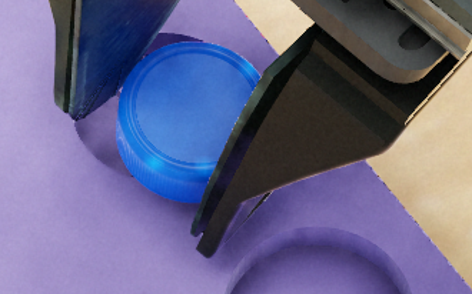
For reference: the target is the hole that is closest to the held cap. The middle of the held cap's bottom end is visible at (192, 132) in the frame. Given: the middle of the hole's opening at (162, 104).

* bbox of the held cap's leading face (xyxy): [116, 64, 268, 203]
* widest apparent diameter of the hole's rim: 179 px
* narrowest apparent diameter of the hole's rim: 147 px
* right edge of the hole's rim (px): (251, 101)
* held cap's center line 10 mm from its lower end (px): (196, 111)
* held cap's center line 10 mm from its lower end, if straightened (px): (192, 104)
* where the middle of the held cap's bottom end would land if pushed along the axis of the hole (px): (192, 141)
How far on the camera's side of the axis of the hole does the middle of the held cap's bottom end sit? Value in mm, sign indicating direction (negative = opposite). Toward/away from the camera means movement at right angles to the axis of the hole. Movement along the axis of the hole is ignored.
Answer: 9.3
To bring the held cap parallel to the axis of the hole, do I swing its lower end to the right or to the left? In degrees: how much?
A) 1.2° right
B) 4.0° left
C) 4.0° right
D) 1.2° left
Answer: C
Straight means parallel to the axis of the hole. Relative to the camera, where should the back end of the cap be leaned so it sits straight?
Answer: Away from the camera
